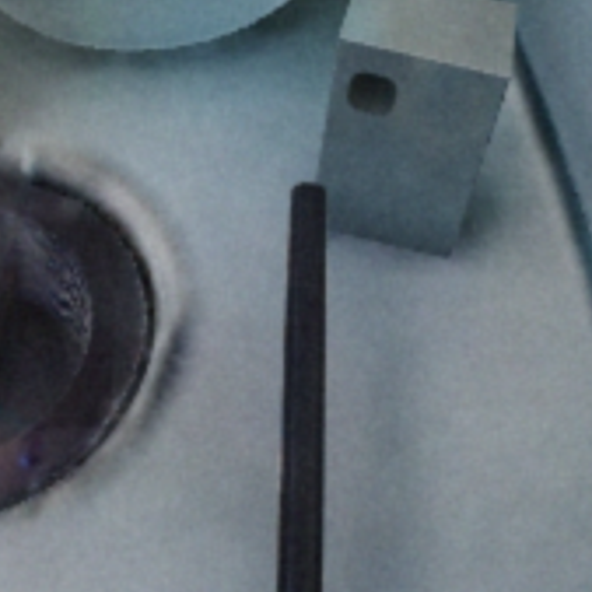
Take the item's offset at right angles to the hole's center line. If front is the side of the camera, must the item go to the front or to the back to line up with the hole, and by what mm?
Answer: To the front, 5.2 mm.

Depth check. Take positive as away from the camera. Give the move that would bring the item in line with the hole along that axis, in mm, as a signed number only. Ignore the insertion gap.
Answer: -5.2

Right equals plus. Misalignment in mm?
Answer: -6.9 mm

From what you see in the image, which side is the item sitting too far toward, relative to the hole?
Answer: The left

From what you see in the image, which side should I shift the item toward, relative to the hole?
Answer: The right

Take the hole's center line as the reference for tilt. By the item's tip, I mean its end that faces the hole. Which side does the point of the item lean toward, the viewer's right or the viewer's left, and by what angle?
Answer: The viewer's left, 13°

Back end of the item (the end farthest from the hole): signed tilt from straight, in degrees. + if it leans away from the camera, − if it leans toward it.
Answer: 6°

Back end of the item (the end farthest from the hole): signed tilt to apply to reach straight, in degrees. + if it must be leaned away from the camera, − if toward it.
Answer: -6°
